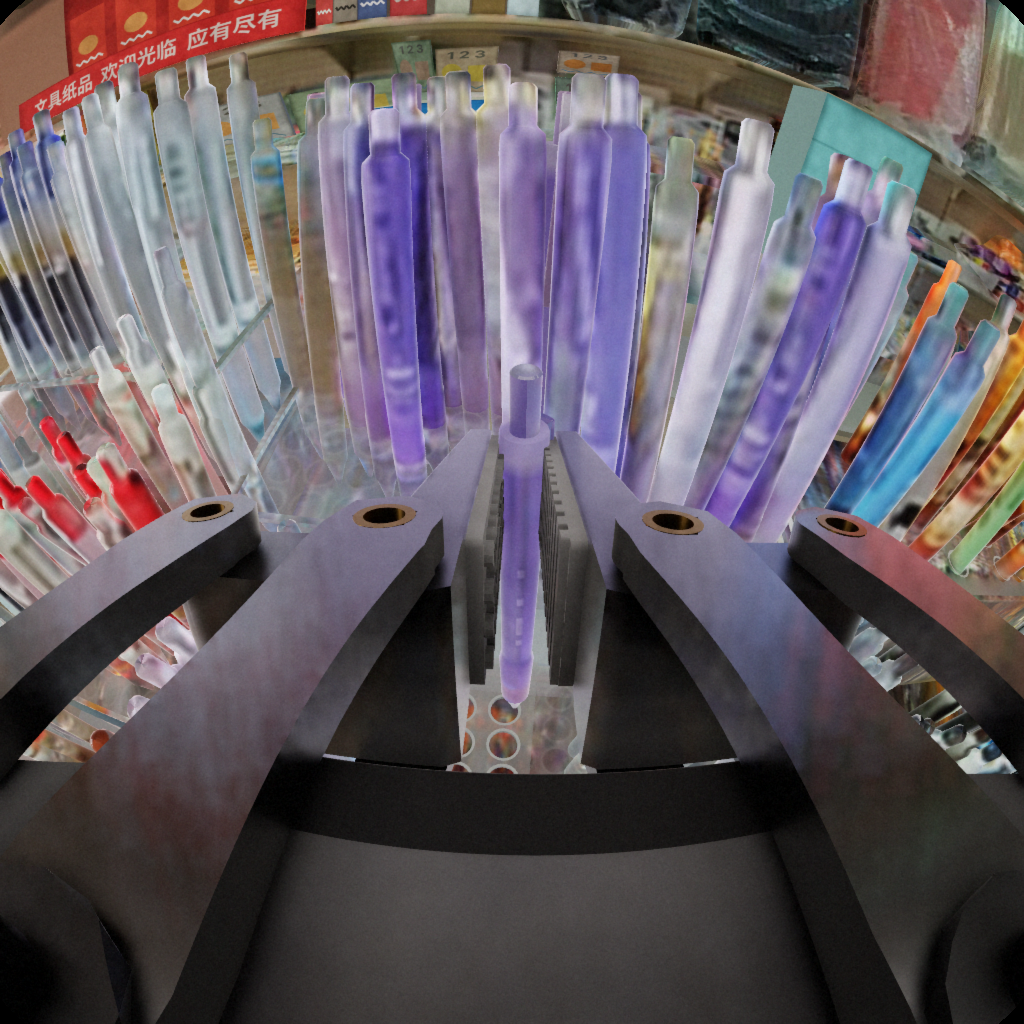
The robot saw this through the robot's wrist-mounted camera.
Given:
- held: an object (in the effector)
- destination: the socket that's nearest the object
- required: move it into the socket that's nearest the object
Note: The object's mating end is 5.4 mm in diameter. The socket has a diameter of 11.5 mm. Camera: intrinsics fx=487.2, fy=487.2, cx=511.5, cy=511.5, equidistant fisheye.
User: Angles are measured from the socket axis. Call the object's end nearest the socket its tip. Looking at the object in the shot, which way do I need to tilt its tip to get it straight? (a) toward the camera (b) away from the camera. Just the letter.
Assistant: b
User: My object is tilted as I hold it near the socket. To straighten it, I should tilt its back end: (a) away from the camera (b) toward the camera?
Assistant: b
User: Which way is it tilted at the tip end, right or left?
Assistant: right
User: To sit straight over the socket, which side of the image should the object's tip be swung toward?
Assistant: Left
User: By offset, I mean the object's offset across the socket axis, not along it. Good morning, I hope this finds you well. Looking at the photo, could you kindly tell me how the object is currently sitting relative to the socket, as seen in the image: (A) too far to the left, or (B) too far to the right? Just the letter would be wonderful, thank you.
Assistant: B
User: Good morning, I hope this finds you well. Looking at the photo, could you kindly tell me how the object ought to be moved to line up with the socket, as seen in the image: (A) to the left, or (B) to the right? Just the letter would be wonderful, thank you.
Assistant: A
